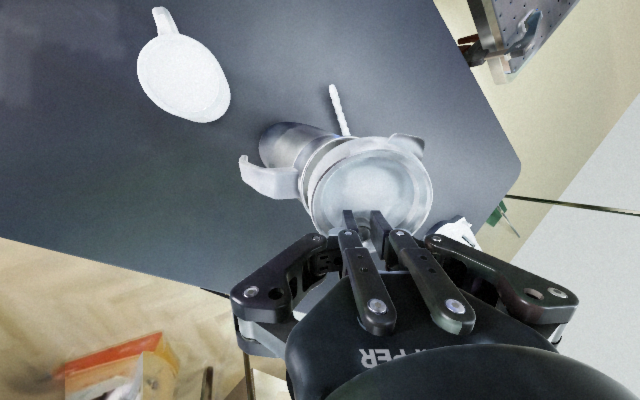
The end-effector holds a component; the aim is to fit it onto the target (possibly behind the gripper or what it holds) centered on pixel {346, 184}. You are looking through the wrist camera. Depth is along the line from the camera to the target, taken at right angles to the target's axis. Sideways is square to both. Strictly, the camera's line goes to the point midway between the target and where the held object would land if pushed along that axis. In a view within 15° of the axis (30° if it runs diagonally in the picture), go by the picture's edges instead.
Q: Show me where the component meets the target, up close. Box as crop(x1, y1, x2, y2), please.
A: crop(240, 100, 430, 290)
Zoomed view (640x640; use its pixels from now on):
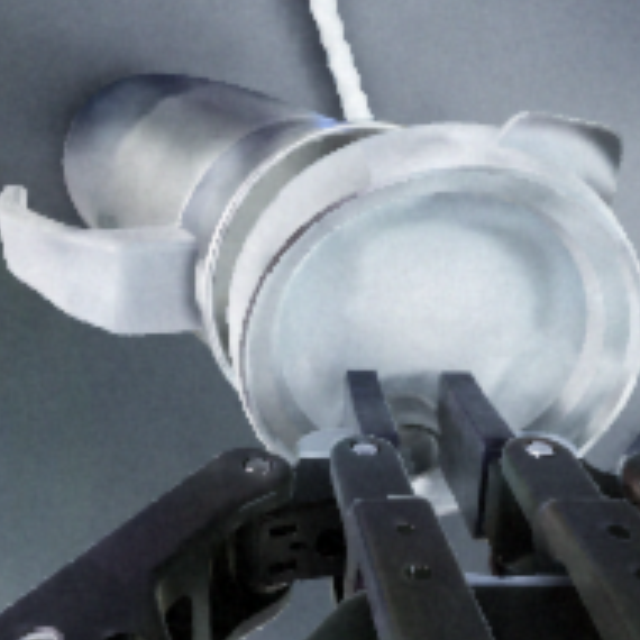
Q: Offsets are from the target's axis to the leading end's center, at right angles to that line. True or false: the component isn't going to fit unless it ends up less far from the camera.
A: True
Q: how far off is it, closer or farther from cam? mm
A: farther, 7.8 mm
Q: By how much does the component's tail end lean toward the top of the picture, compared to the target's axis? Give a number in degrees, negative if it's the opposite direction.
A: -19
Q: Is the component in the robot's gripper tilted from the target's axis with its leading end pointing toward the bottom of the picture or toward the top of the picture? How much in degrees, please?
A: up, 19°
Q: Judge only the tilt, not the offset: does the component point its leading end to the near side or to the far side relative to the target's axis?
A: far side
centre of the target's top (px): (357, 284)
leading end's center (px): (423, 318)
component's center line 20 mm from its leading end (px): (439, 361)
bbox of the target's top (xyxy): [206, 120, 489, 429]
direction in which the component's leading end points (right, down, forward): [0.01, -0.49, 0.87]
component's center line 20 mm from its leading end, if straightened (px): (474, 347)
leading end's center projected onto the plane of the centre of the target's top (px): (380, 294)
